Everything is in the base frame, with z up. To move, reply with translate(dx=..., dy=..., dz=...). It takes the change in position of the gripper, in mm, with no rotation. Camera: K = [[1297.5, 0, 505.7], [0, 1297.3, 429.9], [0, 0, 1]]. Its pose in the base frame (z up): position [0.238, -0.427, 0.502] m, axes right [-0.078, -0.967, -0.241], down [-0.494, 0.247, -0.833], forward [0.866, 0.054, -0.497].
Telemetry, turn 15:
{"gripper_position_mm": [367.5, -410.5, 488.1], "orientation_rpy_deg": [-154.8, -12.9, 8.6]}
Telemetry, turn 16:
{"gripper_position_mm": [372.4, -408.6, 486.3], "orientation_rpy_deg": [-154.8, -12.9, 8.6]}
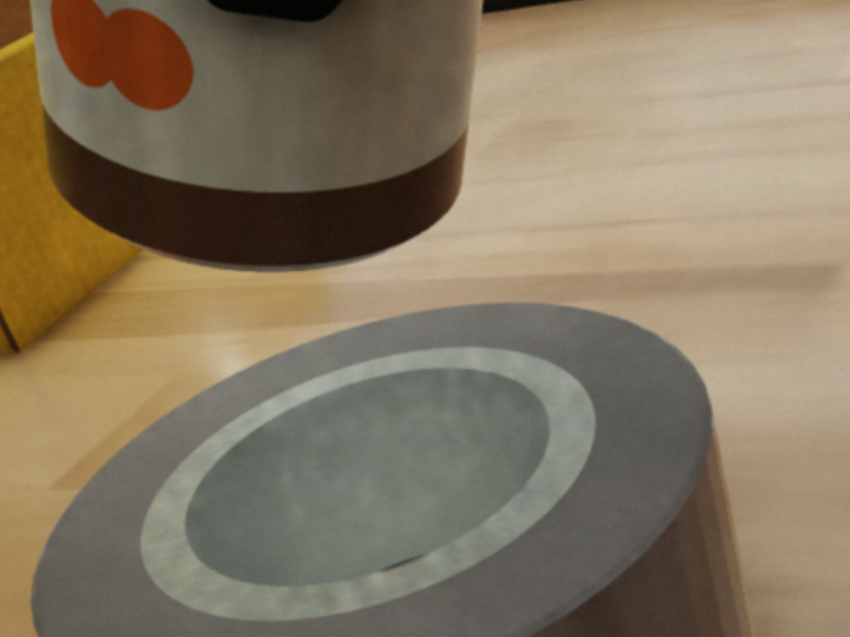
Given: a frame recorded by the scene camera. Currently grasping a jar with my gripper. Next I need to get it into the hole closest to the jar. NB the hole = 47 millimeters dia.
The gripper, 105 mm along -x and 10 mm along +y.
translate(dx=-105.0, dy=10.0, dz=0.0)
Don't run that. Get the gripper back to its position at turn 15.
translate(dx=-4.9, dy=-1.9, dz=1.8)
